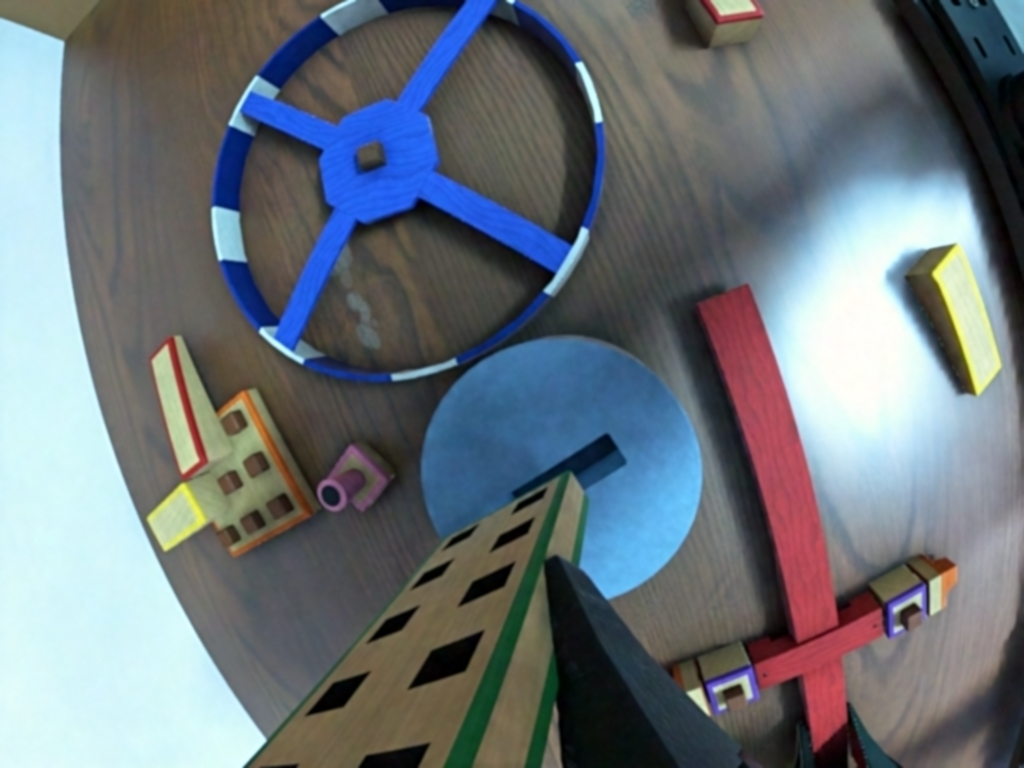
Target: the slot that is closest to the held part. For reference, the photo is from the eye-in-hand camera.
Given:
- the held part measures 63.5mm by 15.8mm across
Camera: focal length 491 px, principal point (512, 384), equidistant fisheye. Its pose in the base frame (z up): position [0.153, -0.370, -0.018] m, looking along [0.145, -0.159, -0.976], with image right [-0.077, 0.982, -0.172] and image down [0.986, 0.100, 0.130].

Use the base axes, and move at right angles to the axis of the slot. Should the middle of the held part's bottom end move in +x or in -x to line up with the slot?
-x

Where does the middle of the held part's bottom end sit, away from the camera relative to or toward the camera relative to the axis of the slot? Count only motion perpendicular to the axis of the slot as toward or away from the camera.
away

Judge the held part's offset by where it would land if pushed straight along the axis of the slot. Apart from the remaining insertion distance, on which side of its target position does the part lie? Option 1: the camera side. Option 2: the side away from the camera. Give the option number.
2

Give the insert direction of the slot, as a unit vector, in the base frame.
[0.00, 0.00, -1.00]

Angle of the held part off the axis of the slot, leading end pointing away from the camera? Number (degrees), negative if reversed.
1

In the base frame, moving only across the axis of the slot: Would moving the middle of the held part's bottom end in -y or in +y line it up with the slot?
+y

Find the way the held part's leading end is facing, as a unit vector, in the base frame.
[0.03, 0.03, -1.00]

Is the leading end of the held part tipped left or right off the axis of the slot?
right

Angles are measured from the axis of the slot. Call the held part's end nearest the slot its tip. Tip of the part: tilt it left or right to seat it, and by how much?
Left by 2°

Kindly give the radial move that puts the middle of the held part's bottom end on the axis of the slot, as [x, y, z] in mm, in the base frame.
[-7.0, 15.0, 0.0]

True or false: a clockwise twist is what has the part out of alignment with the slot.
True
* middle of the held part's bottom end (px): (513, 521)
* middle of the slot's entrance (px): (558, 484)
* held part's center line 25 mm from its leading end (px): (500, 546)
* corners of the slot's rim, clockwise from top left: (491, 504), (607, 431), (628, 463), (512, 532)
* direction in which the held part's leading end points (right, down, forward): [0.20, -0.10, 0.98]
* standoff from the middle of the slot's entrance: 32 mm
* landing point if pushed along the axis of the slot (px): (524, 494)
